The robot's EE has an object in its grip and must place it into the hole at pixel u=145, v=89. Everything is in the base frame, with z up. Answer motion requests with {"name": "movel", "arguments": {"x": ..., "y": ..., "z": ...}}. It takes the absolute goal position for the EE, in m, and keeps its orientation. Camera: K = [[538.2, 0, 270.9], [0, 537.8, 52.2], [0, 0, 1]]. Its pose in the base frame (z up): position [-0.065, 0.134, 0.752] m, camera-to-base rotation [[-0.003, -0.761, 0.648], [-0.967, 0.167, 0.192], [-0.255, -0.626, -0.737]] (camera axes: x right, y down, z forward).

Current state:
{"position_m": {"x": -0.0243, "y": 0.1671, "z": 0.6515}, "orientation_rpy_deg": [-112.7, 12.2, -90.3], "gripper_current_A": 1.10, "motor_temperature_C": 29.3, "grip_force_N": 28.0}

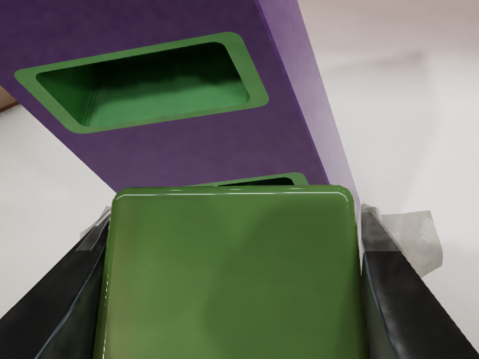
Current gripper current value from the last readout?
1.10 A
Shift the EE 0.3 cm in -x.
{"name": "movel", "arguments": {"x": -0.0273, "y": 0.1671, "z": 0.6515}}
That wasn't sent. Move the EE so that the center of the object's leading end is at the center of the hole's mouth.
{"name": "movel", "arguments": {"x": 0.0046, "y": 0.1901, "z": 0.6540}}
